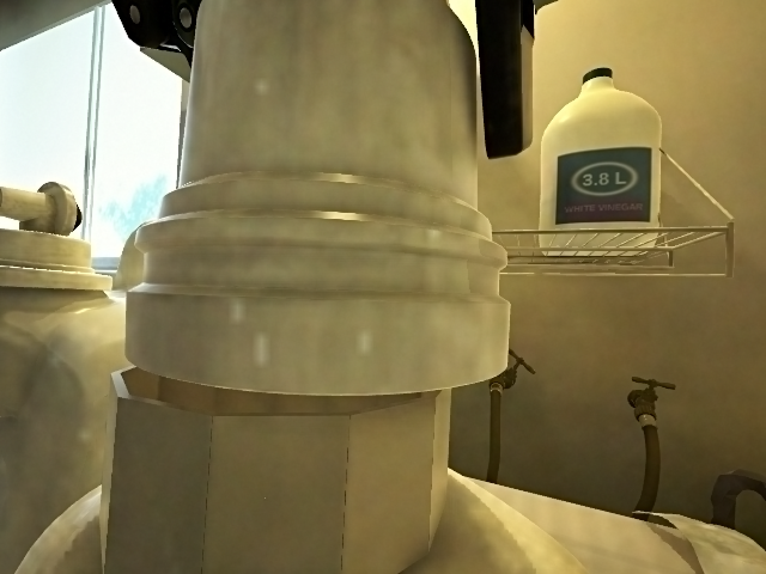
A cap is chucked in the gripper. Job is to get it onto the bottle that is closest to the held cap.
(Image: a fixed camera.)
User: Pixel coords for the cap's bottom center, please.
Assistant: (327, 351)

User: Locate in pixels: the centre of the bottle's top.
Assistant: (298, 365)

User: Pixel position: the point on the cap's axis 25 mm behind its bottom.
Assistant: (334, 239)

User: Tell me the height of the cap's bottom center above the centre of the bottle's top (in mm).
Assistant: 3

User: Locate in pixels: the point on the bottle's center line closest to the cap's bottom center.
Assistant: (299, 351)

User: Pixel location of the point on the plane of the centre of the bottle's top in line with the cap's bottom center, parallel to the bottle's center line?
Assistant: (326, 365)

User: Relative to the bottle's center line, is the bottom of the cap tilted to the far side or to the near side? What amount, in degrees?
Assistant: 1 degree to the far side

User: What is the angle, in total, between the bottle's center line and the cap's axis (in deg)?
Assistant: 1

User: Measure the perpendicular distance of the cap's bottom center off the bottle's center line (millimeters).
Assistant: 6
